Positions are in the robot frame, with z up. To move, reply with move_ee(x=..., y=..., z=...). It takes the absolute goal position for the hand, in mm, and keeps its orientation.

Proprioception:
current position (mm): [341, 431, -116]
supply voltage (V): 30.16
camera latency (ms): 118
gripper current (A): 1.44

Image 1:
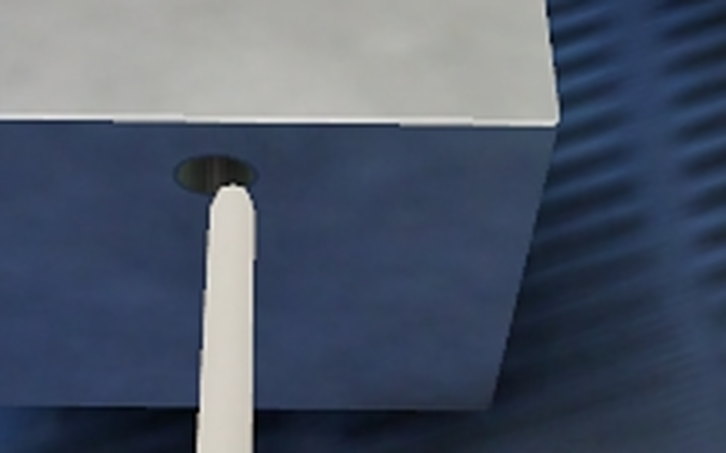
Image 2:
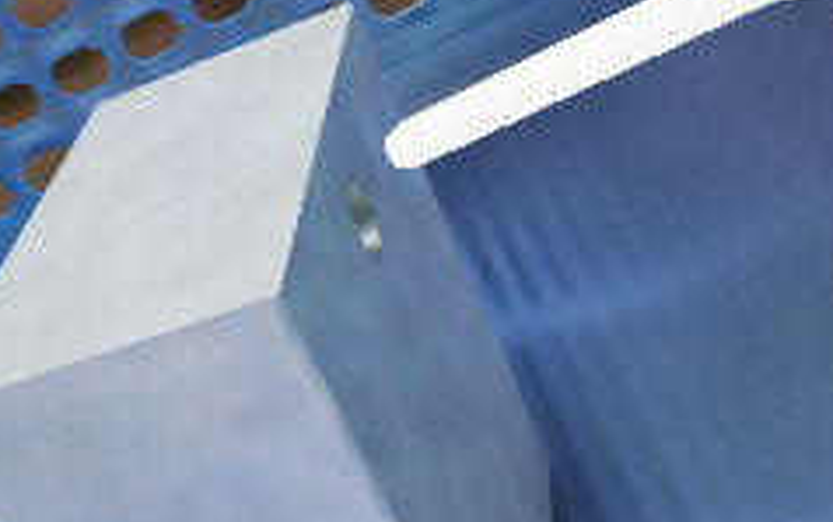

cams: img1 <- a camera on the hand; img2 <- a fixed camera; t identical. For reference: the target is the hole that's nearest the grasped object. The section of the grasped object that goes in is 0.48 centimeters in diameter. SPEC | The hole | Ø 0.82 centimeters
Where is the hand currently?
[341, 431, -116]
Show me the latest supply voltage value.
30.16 V
